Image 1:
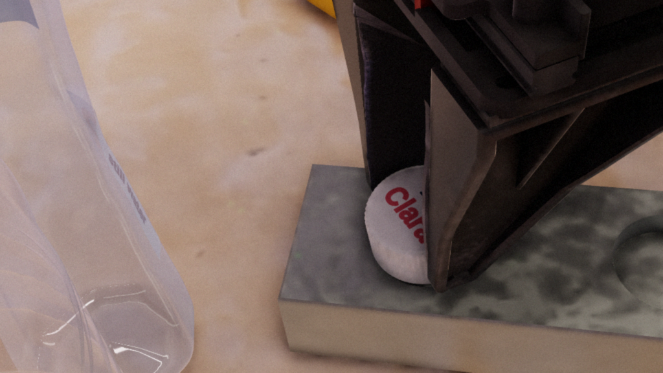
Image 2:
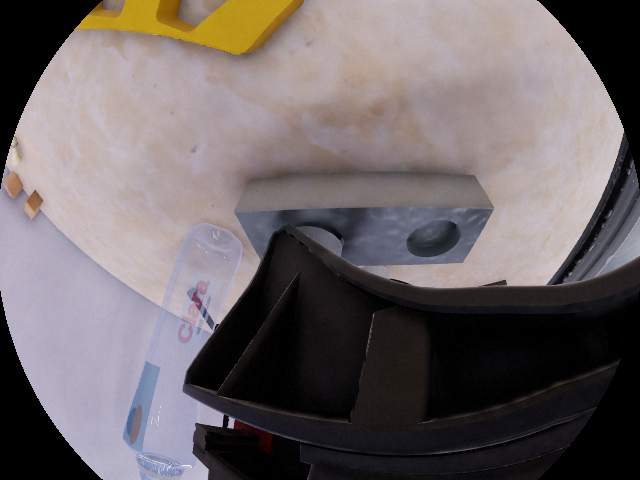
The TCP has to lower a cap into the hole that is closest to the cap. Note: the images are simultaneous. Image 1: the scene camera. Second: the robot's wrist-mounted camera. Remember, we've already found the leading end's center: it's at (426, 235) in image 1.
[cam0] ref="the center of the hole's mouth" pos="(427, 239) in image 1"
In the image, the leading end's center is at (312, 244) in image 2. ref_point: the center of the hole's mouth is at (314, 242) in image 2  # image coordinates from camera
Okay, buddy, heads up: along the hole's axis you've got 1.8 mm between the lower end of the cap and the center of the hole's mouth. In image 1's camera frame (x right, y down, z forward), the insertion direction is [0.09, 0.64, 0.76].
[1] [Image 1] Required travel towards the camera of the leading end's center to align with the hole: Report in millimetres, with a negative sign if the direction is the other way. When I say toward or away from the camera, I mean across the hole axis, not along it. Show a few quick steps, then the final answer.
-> Image 1: leading end at (426, 235), hole at (427, 239)
Image 2: leading end at (312, 244), hole at (314, 242)
Let g be the gap along the axis, d the offset away from image 1's camera, and s the offset to the right in image 1
s ≈ -0.4 mm
In image 1 it looks 1.0 mm out along the axis: 0.59 g + 0.8 d = 1.0
In image 2 it looks 1.6 mm out along the axis: 0.79 g - 0.57 d - 0.22 s = 1.6
Solving: g = 1.8 mm, d = -0.1 mm
So: -0.1

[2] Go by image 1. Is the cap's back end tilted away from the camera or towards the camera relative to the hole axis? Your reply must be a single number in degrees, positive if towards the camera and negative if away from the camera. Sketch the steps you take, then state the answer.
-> If it were straight, the cap would be seen about 37° from end-on
It's seen about 35° from end-on
Its back end leans 37 - 35 = 2° towards the camera, so its leading end points away from the camera
So: 2

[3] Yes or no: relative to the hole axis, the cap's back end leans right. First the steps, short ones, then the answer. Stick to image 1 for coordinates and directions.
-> Leading end at (426, 235)
10 mm back along its center line: (421, 214)
If it were straight, that would be at (425, 213)
The difference has a component of 3.7 px left
At about 3.8 px/mm, that's 3.7 / 3.8 = 1.0 mm
Its back end leans asin(1.0 / 10) = 6° that way, so its leading end points right
So: No

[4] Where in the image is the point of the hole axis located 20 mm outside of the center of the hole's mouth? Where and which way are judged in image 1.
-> (426, 193)

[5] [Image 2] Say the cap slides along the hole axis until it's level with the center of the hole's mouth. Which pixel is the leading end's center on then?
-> (313, 242)

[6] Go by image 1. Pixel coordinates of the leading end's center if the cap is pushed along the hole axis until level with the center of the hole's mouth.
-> (426, 239)

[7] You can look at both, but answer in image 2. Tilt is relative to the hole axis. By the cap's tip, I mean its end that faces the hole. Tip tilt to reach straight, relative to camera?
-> 4° away from the camera.

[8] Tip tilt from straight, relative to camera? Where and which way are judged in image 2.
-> 4° toward the camera.

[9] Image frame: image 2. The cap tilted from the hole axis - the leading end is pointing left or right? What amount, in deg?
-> Right, 5°

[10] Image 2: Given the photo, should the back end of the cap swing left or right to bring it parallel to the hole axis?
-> Right
